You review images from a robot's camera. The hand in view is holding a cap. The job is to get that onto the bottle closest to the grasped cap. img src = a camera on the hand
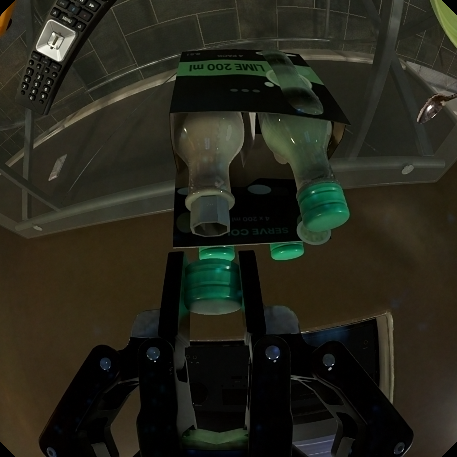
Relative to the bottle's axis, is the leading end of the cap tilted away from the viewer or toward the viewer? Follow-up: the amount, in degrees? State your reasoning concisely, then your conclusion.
If it were straight, the cap would be seen about 79° from end-on
It's seen about 63° from end-on
Its back end leans 79 - 63 = 16° toward the viewer, so its leading end points away from the viewer
Final answer: away, 16 degrees

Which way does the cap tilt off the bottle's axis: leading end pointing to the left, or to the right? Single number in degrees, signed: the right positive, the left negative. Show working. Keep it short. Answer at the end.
Leading end at (212, 271)
10 mm back along its center line: (213, 292)
If it were straight, that would be at (214, 293)
The difference has a component of 0.9 px to the left
At about 2.3 px/mm, that's 0.9 / 2.3 = 0.4 mm
Its back end leans asin(0.4 / 10) = 2° that way, so its leading end points to the right
Final answer: 2

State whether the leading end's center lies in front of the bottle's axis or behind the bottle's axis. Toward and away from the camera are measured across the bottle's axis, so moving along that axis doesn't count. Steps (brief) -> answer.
Leading end at (212, 271), bottle at (210, 229)
Gap along the axis ≈ 22.2 mm
Pushed straight on, it lands at (211, 226)
Its miss has a component of 3.0 px toward the viewer
Scale that way ≈ 0.8 px/mm
Offset = 3.0 / 0.8 = 3.8 mm
Final answer: in front
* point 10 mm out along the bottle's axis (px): (211, 248)
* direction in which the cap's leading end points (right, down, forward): [-0.04, -0.79, 0.62]
